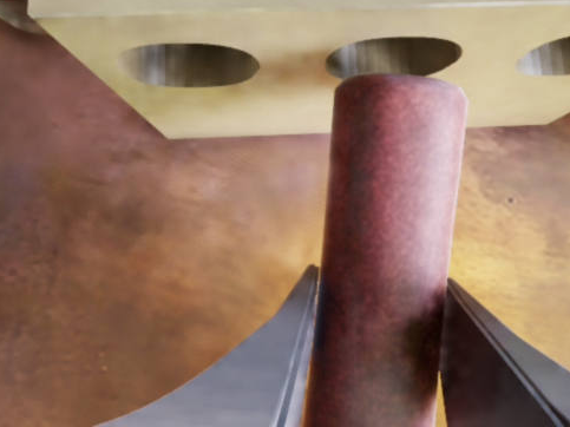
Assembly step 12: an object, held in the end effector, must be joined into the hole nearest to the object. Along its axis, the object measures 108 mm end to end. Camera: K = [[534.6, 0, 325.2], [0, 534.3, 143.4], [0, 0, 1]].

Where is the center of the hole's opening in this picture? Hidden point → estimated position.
[391, 61]
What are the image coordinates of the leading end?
[401, 78]
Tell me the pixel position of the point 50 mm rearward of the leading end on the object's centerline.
[381, 277]
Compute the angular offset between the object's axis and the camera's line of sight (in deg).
84°
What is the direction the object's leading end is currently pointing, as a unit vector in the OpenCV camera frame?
[0.09, -1.00, -0.03]
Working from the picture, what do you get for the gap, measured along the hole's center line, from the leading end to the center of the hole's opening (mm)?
6 mm
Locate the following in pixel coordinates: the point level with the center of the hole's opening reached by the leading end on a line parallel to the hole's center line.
[399, 55]
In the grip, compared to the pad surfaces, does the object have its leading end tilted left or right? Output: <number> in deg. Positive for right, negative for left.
0
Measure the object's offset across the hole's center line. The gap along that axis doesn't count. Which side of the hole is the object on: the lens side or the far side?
the lens side
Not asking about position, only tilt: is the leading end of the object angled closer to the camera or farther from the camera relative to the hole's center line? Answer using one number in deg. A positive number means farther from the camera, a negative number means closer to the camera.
-12
